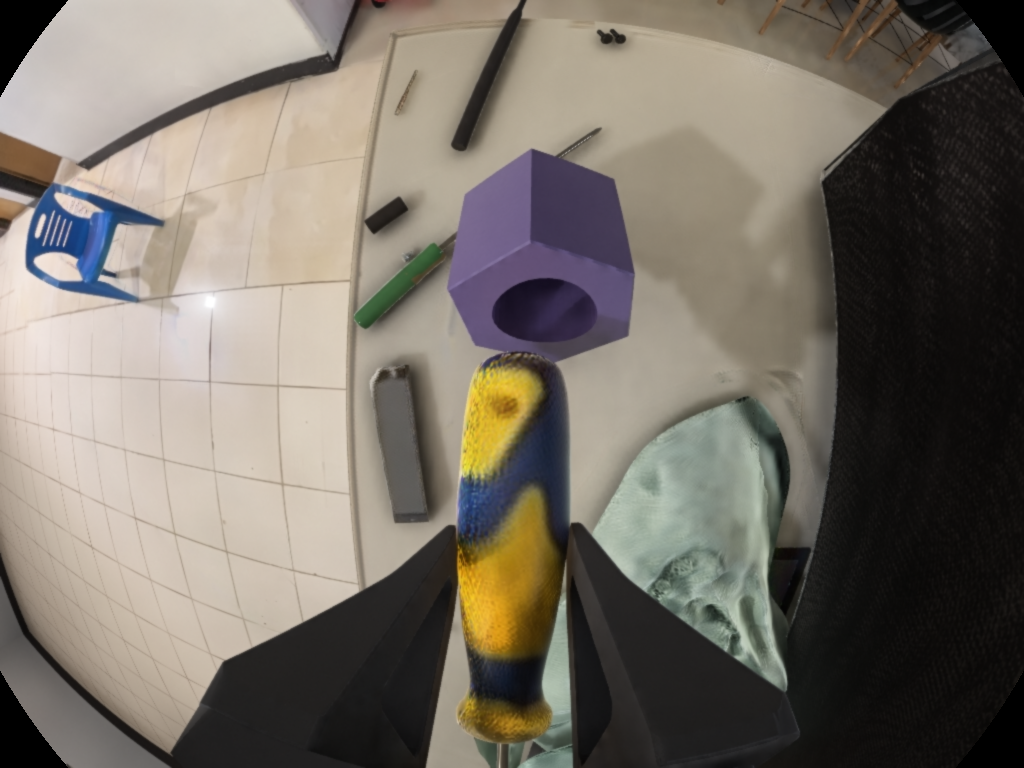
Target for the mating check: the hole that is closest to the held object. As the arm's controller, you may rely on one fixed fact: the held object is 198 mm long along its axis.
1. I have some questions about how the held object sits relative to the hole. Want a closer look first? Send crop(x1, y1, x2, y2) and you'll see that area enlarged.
crop(290, 148, 910, 768)
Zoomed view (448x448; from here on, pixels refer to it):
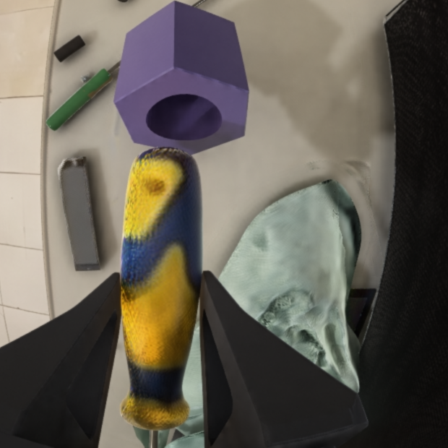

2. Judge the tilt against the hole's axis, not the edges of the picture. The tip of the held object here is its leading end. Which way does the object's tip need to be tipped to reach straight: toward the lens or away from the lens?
Away from the lens, by 7°.

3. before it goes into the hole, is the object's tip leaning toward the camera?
yes

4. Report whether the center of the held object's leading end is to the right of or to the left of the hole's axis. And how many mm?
7.5 mm left

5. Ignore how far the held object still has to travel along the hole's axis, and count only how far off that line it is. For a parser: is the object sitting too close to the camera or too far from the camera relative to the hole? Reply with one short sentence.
It is too far from the camera.

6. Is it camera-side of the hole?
No.

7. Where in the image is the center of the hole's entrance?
(184, 120)

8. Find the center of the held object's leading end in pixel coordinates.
(165, 154)

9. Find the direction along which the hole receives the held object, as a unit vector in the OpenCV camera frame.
[0.04, -0.89, 0.45]

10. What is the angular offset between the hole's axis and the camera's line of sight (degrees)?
53

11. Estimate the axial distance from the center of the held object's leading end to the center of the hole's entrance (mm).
14.8

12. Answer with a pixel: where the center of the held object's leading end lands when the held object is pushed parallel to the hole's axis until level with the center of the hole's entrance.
(166, 125)
